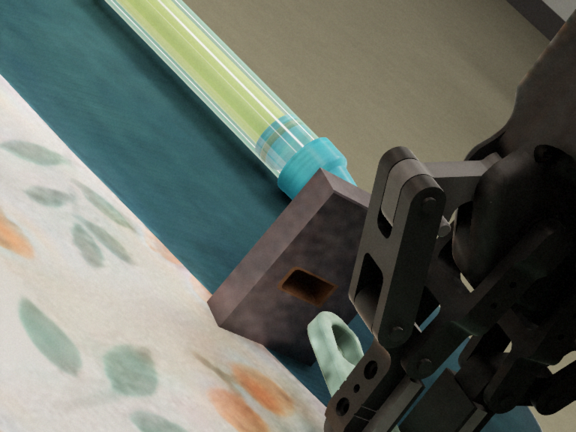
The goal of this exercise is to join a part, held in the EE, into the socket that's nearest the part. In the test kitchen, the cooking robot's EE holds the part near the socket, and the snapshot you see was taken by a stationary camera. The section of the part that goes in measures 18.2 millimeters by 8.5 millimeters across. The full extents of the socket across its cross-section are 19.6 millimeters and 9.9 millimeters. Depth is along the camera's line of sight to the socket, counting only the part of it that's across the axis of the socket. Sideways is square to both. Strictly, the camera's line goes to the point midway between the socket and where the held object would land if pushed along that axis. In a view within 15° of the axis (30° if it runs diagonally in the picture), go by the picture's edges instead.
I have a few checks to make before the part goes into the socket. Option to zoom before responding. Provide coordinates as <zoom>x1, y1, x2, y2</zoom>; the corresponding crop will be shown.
<zoom>200, 250, 360, 410</zoom>
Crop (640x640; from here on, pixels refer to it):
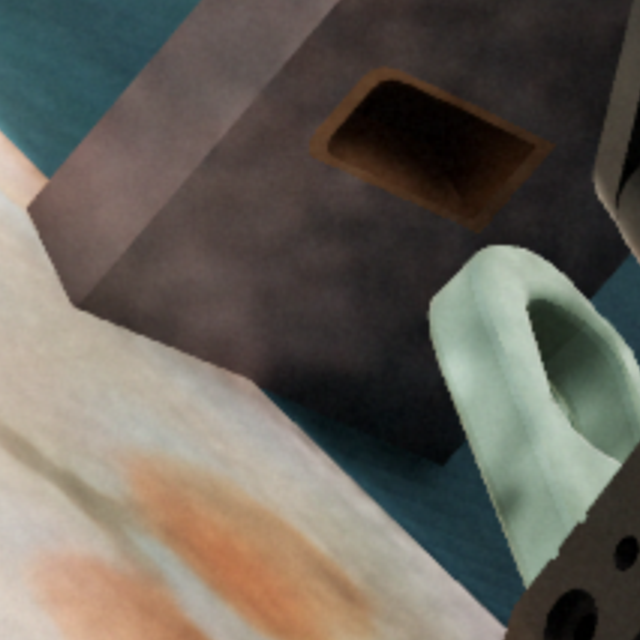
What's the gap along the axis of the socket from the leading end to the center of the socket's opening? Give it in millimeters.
17.9 mm
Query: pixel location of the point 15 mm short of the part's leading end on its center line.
(545, 388)
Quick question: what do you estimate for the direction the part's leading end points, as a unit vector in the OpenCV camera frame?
[-0.29, -0.64, 0.71]
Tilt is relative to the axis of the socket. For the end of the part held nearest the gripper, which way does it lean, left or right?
left
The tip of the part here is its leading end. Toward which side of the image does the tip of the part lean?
Right
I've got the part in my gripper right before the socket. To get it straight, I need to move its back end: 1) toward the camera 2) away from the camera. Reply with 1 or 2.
1
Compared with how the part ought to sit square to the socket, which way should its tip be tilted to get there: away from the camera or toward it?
Away from the camera
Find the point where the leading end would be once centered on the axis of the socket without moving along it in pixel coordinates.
(495, 269)
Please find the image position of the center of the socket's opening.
(429, 147)
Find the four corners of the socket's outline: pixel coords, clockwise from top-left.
(385, 72), (538, 144), (471, 220), (318, 150)
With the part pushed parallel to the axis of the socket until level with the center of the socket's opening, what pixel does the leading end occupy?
(428, 151)
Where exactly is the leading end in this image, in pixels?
(494, 272)
